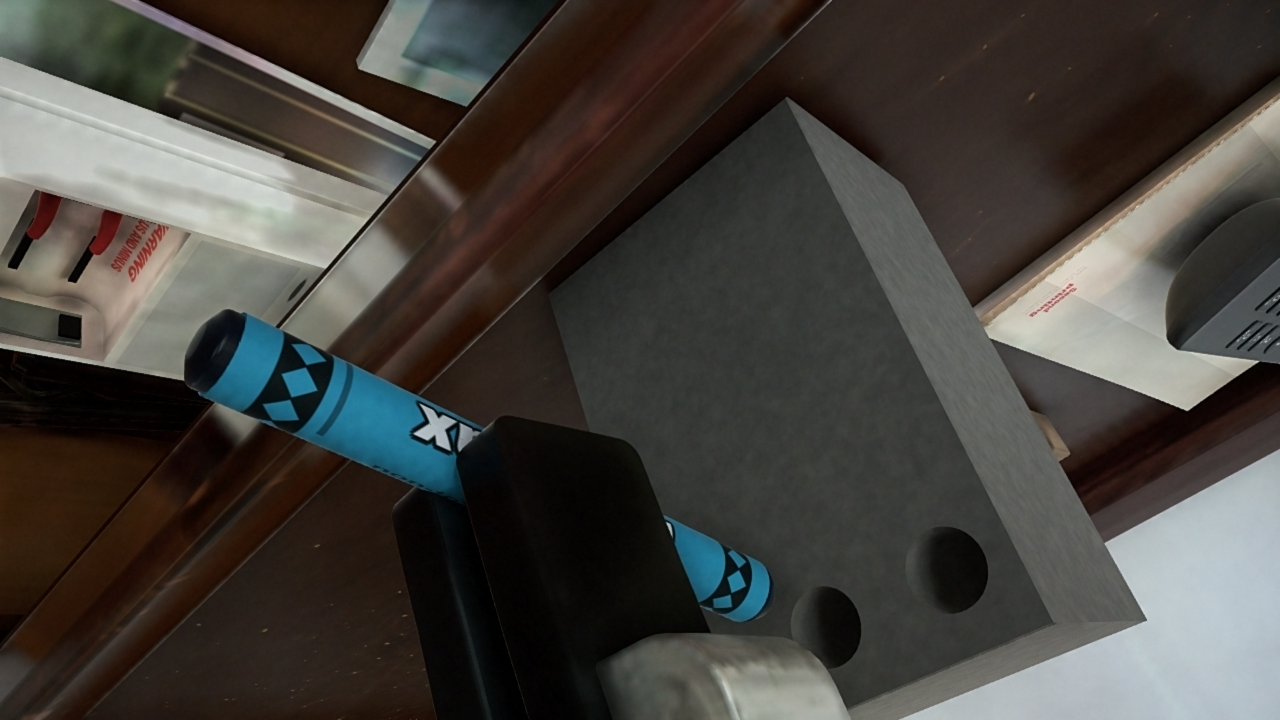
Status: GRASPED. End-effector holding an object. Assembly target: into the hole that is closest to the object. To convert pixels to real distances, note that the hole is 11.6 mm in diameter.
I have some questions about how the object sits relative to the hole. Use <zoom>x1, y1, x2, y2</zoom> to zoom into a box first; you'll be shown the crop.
<zoom>610, 440, 890, 720</zoom>
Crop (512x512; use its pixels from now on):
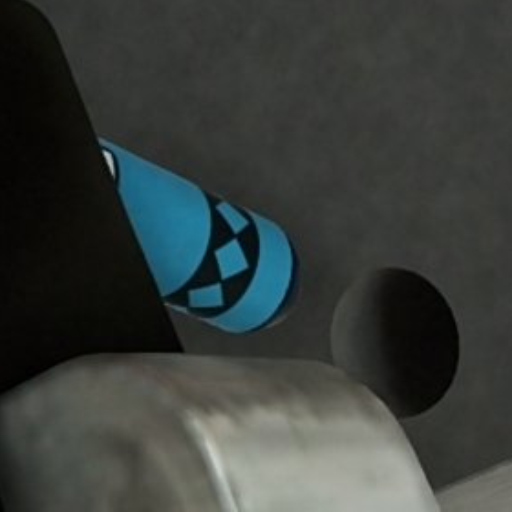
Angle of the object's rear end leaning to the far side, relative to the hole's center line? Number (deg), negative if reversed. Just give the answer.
7.8
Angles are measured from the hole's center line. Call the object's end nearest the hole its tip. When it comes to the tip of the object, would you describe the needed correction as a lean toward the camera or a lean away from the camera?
Away
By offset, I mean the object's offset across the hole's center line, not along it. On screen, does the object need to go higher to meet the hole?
No
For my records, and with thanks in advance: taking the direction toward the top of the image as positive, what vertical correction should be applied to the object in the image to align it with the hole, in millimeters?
-4 mm
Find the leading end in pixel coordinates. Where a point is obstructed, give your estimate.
[274, 286]
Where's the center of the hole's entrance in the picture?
[393, 341]
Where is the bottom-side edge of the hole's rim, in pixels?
[397, 418]
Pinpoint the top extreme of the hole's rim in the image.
[389, 267]
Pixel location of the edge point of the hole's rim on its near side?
[459, 342]
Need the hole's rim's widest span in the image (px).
152 px
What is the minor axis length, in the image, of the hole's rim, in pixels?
128 px
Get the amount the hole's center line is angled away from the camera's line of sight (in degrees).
29.4°
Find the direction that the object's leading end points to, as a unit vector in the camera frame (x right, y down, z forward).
[0.71, 0.43, 0.55]
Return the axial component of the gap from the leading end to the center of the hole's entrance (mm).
18 mm
